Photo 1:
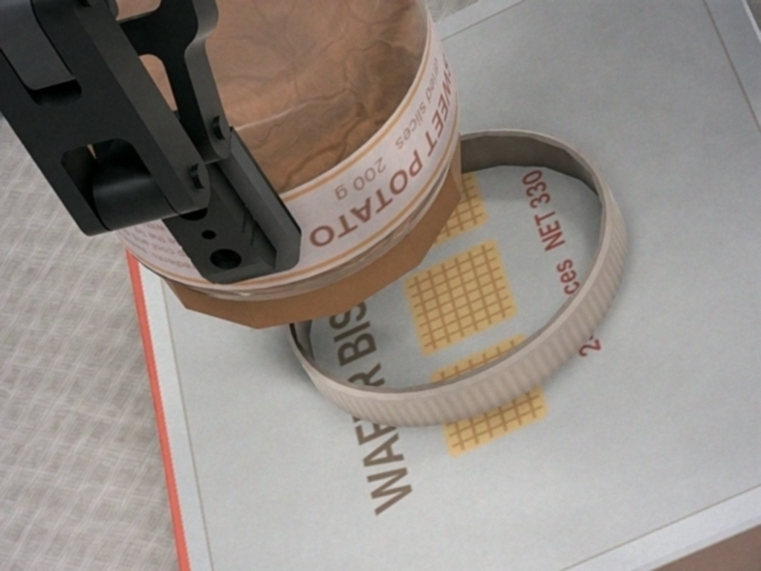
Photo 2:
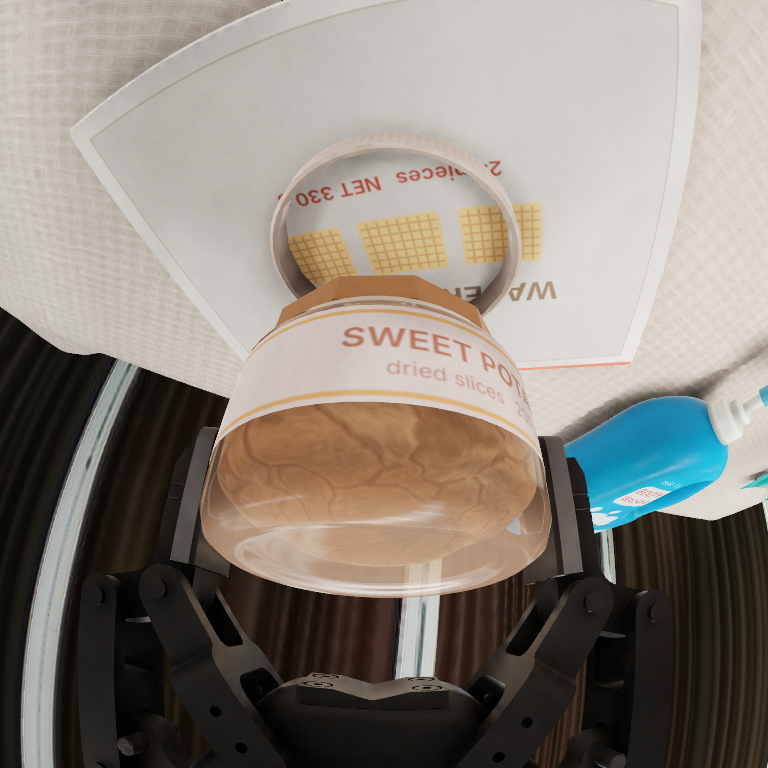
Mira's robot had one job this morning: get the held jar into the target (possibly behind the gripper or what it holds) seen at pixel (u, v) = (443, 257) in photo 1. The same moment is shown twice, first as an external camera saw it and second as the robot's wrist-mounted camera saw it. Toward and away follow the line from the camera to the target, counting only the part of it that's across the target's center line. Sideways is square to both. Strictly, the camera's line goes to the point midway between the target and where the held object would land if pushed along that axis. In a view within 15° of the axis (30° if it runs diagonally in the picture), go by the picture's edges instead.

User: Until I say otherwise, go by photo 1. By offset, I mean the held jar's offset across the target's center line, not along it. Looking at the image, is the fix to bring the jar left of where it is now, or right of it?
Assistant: The fix is to bring it right.
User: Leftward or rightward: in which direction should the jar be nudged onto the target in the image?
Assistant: Rightward
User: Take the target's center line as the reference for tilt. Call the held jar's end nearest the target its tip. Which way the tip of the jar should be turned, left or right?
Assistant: It should be turned to the right.
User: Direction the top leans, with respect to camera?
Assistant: Toward the camera.
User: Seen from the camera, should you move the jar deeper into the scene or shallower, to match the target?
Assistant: Shallower
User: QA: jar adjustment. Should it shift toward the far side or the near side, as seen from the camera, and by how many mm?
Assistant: Near side, 10.3 mm
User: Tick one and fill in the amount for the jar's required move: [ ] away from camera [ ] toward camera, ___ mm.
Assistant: Toward camera, 10.3 mm
